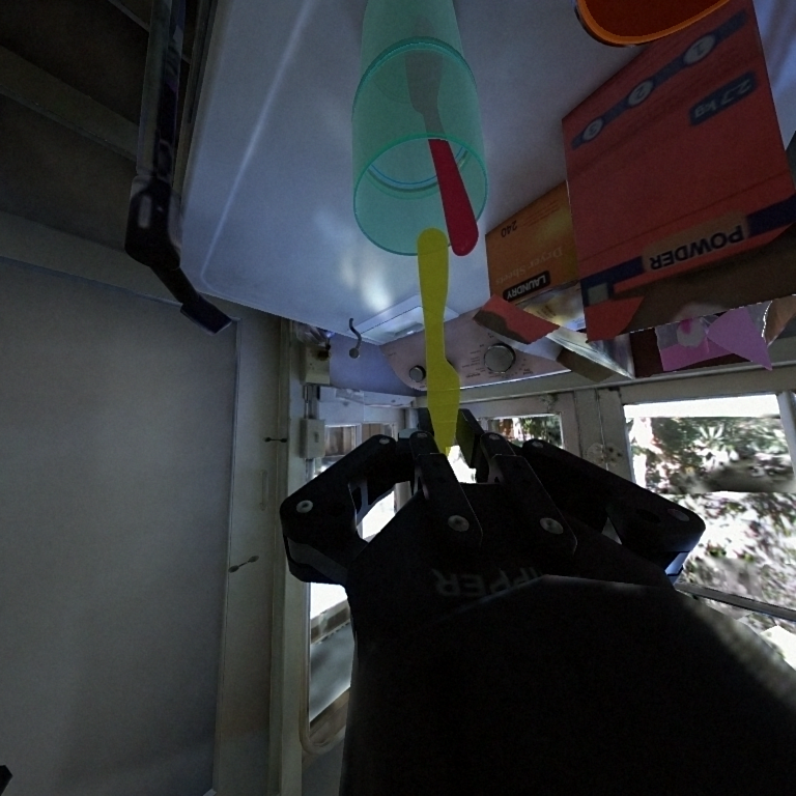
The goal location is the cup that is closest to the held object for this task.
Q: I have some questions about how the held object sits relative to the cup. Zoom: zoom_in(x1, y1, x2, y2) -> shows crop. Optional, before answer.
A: zoom_in(290, 110, 550, 370)
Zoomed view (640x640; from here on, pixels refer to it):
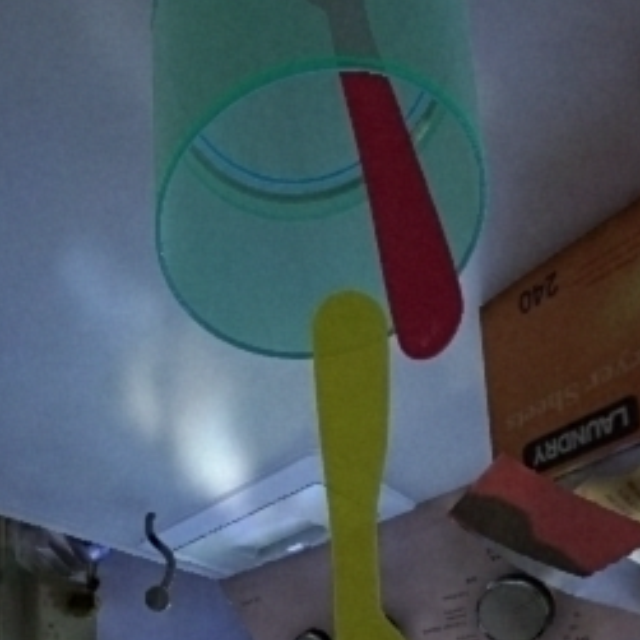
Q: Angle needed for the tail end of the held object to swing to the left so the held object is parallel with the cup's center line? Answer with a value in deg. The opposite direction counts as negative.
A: -1
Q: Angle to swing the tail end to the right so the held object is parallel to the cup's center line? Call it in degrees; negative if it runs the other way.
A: 1
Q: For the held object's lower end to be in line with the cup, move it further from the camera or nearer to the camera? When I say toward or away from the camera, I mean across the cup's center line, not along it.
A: nearer
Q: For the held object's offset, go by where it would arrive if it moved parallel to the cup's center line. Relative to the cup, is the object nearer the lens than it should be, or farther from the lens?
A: Farther
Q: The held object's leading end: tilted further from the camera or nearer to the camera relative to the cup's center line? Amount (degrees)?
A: nearer, 5°
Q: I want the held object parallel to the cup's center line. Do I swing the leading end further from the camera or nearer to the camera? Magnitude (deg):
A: further, 5°
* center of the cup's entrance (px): (318, 248)
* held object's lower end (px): (347, 291)
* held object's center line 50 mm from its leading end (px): (354, 461)
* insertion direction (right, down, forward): [-0.04, -0.99, 0.14]
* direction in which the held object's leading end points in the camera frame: [-0.03, -1.00, 0.06]
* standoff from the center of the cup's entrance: 0.3 mm
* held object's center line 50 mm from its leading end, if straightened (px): (358, 454)
